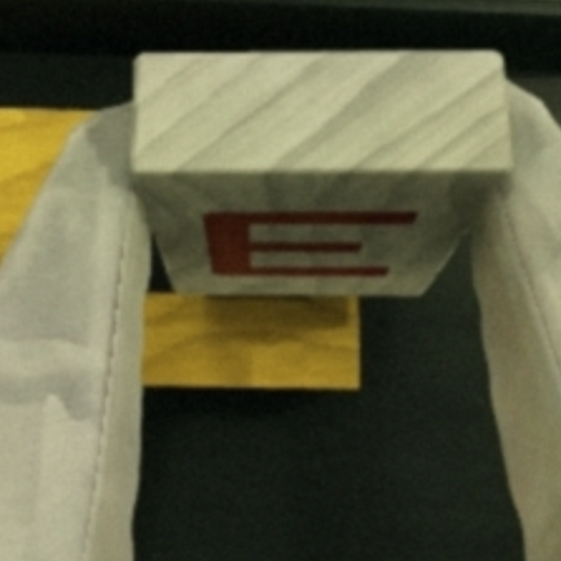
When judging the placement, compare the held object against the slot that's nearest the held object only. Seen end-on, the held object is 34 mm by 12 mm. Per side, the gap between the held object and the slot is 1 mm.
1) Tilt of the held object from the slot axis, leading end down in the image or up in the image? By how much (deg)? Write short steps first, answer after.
Leading end at (297, 252)
50 mm back along its center line: (315, 131)
If it were straight, that would be at (382, 207)
The difference has a component of 77.1 px up in the image
At about 10.47 px/mm, that's 77.1 / 10.47 = 7.4 mm
Its tail end leans asin(7.4 / 50) = 9° that way, so its leading end points down in the image
=> Down, 9 deg
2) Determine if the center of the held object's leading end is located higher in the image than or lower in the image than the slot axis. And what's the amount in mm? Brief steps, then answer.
Leading end at (297, 252), slot at (182, 246)
Gap along the axis ≈ 11.3 mm
Pushed straight in, it lands at (285, 259)
Its miss has a component of 12.5 px down in the image
Scale that way ≈ 6.83 px/mm
Offset = 12.5 / 6.83 = 1.8 mm
=> Lower, 1.8 mm
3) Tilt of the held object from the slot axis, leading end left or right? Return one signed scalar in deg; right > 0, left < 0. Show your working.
Leading end at (297, 252)
50 mm back along its center line: (315, 131)
If it were straight, that would be at (382, 207)
The difference has a component of 62.4 px left
At about 10.46 px/mm, that's 62.4 / 10.46 = 6.0 mm
Its tail end leans asin(6.0 / 50) = 7° that way, so its leading end points right
=> 7
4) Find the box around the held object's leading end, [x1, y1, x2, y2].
[173, 210, 425, 296]
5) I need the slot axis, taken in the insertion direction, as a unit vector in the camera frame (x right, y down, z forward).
[-0.07, 0.20, 0.98]
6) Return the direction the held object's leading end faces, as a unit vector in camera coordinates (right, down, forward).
[0.05, 0.35, 0.94]
